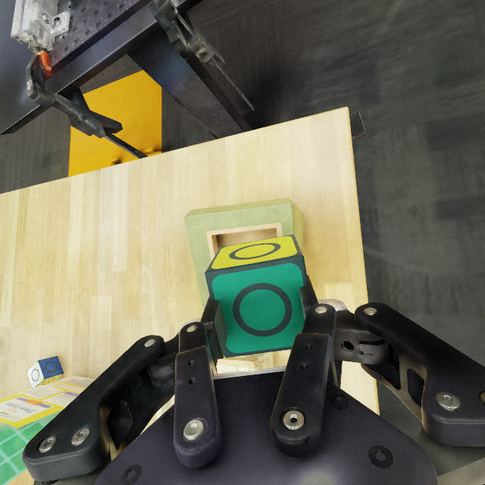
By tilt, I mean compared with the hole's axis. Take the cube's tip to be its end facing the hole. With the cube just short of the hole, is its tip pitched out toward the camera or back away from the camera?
Back away from the camera

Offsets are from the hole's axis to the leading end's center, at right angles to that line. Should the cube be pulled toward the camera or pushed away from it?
pushed

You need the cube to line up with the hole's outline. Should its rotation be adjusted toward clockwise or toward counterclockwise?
It should be adjusted toward clockwise.

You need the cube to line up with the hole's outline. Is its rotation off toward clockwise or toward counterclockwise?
It's off toward counterclockwise.

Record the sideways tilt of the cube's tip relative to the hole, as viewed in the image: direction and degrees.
Right, 2.1°

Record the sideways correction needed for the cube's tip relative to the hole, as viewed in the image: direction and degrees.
Left, 2.1°

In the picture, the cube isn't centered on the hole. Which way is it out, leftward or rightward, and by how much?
Rightward, 12 mm
